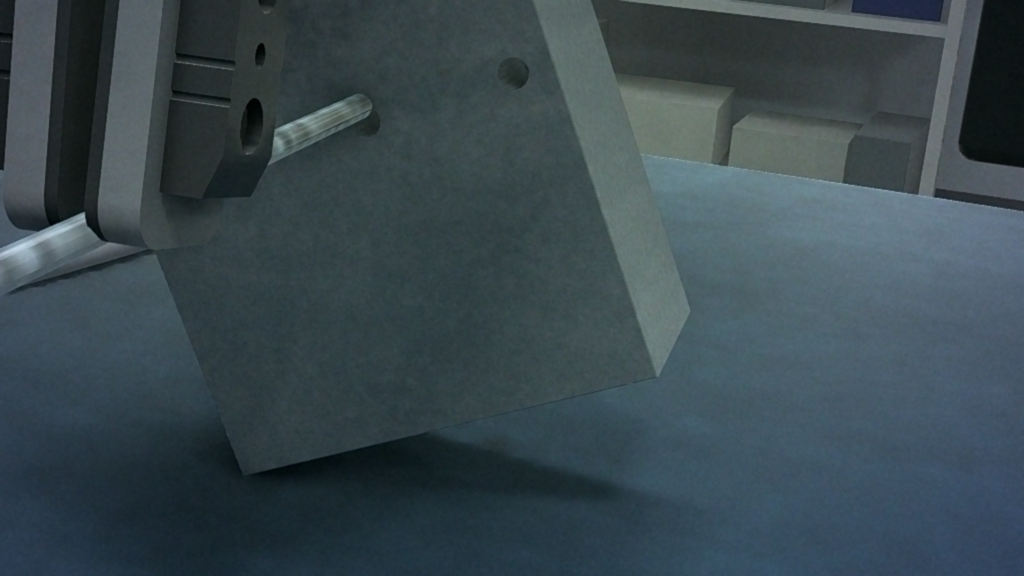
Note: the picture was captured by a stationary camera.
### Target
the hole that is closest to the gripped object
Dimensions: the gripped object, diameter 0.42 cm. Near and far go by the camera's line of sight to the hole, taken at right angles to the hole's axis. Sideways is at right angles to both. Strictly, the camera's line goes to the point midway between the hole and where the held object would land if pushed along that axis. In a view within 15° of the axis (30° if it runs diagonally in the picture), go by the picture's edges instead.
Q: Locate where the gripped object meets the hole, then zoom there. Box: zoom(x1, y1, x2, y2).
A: zoom(280, 60, 390, 170)
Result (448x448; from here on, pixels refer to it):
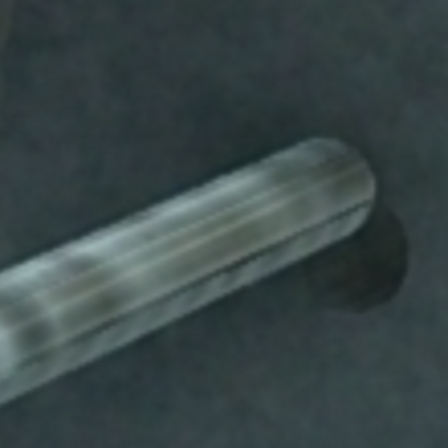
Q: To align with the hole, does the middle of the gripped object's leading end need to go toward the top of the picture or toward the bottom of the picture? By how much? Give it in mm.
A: down, 2.8 mm
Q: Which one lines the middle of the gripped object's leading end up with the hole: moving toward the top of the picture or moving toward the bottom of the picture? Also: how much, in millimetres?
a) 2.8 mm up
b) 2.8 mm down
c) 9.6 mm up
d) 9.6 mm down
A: b
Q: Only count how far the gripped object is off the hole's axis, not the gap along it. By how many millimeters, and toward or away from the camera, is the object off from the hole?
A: 1.9 mm toward the camera.
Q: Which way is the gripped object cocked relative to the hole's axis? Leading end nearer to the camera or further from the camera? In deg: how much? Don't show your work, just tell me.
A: further, 2 degrees
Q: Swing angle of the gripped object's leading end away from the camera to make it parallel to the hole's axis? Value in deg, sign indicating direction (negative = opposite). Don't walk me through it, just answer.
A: -2
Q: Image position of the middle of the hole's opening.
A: (349, 250)
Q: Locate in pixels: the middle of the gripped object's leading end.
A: (335, 184)
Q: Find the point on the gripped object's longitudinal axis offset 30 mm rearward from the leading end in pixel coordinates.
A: (74, 304)
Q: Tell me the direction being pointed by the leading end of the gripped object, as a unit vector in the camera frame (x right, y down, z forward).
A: [0.23, -0.27, 0.93]
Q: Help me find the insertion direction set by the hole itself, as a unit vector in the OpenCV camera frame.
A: [0.26, -0.28, 0.92]
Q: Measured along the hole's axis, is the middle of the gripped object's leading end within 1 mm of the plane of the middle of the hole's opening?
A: no
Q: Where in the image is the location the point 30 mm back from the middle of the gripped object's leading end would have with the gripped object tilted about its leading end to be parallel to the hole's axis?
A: (49, 310)
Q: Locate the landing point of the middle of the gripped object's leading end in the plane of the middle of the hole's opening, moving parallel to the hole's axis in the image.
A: (358, 173)
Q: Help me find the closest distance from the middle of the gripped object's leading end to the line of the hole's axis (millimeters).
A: 3.4 mm
